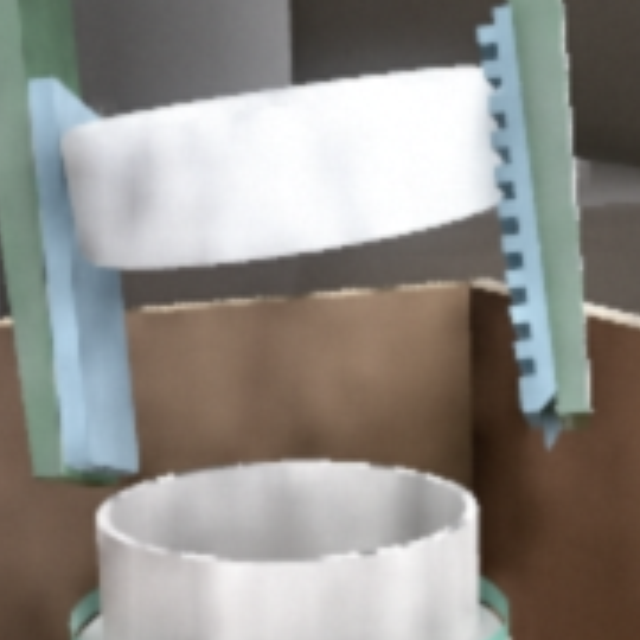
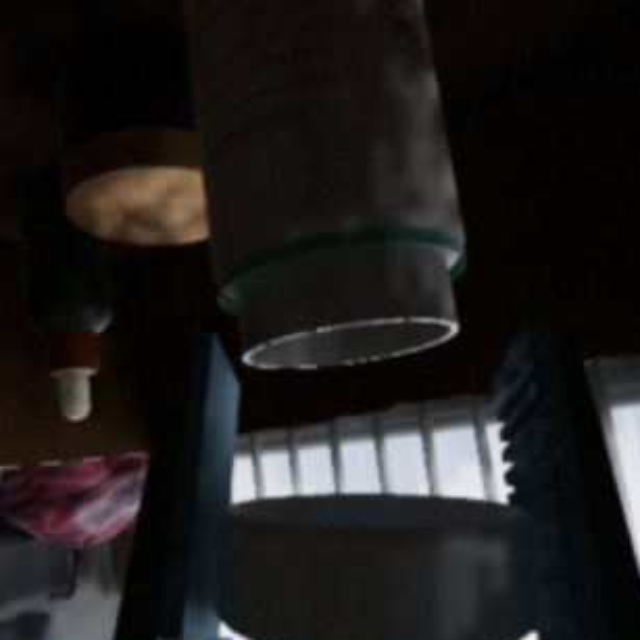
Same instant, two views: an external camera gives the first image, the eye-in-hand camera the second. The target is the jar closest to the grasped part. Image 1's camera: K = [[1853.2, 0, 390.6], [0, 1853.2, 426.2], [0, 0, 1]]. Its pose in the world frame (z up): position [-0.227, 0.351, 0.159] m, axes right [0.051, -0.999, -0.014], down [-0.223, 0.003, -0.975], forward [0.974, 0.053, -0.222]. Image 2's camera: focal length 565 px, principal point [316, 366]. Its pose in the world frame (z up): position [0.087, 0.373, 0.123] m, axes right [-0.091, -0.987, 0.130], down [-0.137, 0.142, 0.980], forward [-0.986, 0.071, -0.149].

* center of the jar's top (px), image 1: [288, 506]
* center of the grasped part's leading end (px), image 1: [295, 229]
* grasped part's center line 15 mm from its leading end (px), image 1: [275, 102]
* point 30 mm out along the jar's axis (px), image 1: [280, 242]
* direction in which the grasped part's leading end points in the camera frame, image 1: [0.14, 0.97, 0.22]
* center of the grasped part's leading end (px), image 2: [371, 506]
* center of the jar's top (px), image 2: [349, 347]
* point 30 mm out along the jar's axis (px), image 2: [371, 499]
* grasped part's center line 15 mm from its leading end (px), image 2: [372, 602]
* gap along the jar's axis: 29.5 mm
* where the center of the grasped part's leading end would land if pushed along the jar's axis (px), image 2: [346, 331]
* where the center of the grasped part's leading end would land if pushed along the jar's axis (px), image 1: [302, 470]
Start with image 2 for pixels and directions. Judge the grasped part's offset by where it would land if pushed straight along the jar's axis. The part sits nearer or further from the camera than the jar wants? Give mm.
Nearer, 16.5 mm.
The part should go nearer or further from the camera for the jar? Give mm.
Further, 16.5 mm.
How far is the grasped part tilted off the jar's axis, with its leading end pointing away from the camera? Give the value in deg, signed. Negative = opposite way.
-0.4
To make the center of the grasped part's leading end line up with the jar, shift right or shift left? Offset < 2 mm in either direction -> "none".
none
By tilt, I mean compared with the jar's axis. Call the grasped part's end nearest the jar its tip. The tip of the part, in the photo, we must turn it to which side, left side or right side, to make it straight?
left
